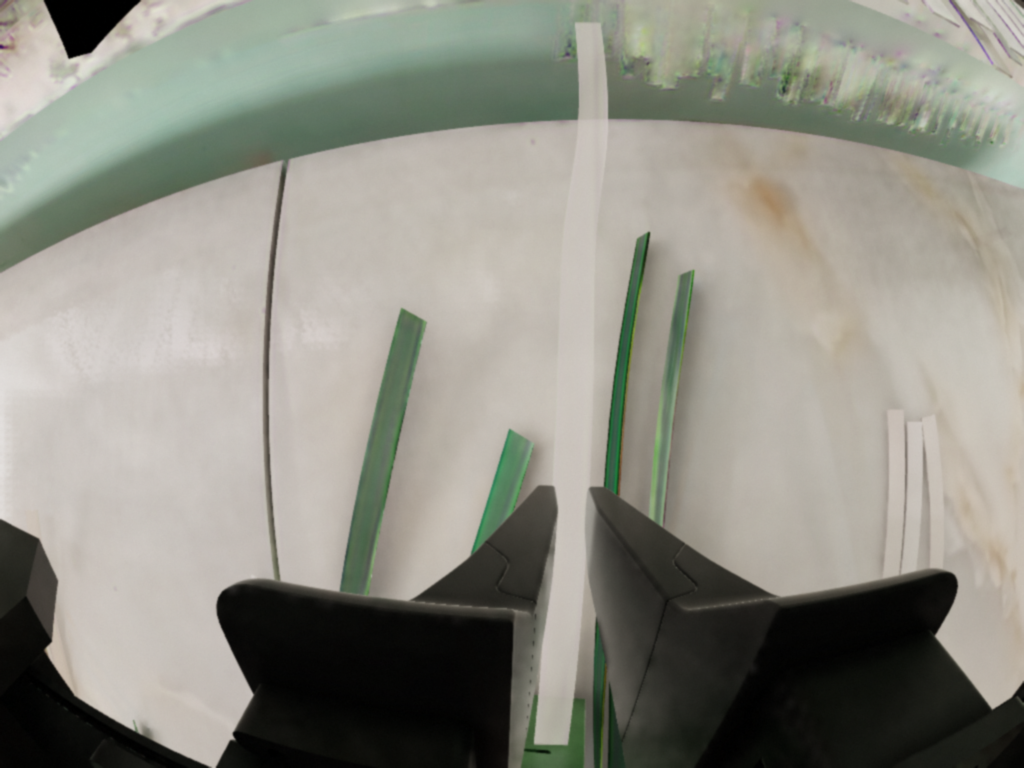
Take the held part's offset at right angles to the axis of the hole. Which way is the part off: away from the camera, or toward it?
away
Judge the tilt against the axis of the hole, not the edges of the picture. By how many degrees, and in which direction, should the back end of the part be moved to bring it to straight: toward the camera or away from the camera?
2°, away from the camera
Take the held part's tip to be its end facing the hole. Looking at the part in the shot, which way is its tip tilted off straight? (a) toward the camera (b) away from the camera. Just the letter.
b
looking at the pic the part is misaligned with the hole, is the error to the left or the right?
to the right
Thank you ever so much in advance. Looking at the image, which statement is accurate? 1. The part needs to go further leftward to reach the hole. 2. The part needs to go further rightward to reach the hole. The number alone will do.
1
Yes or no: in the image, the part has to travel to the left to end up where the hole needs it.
Yes
